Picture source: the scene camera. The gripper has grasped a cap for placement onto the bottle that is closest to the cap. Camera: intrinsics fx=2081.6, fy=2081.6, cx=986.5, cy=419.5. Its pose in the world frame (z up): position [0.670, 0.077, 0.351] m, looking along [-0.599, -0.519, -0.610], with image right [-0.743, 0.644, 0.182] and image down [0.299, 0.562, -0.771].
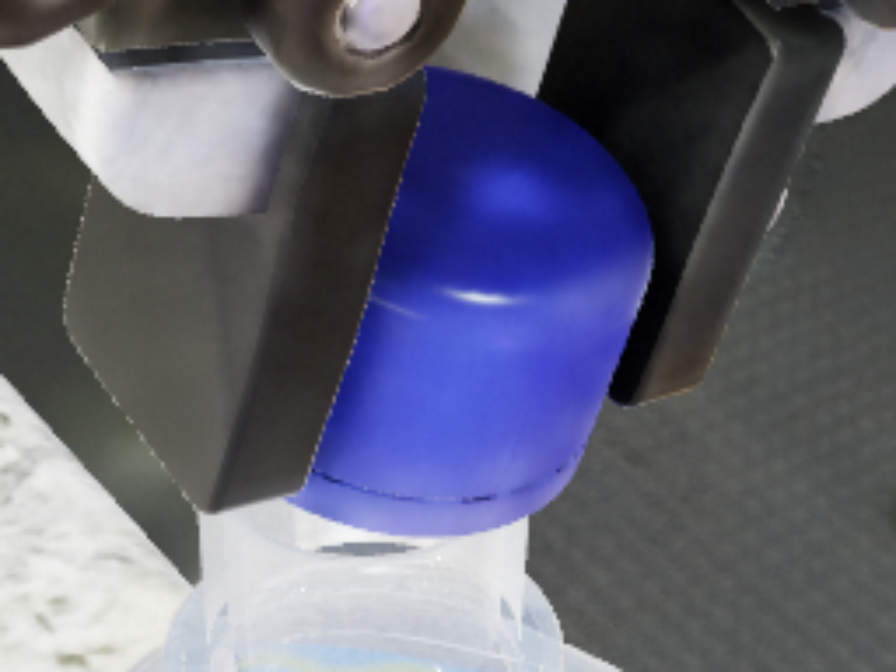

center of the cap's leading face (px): (390, 393)
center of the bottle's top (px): (366, 462)
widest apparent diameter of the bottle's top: 335 px
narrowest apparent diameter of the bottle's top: 209 px
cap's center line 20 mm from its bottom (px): (454, 195)
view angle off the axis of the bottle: 49°
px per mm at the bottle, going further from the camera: 8.3
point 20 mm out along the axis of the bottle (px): (366, 252)
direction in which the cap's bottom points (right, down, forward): [-0.40, 0.70, 0.59]
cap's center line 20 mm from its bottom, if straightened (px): (392, 175)
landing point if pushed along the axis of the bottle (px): (390, 454)
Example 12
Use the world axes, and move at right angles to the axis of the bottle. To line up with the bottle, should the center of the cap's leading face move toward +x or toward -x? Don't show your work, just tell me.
+x
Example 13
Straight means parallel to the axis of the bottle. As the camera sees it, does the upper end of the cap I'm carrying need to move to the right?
No
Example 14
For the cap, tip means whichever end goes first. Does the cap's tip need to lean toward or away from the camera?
It needs to lean toward the camera.
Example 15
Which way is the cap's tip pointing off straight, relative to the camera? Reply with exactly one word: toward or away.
away
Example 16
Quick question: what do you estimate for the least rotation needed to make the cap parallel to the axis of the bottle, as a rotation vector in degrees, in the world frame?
[10, 9, 0]
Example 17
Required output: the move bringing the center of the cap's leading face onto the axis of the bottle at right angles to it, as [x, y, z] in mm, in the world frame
[2.0, 0.0, 0.0]
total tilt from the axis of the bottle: 13°
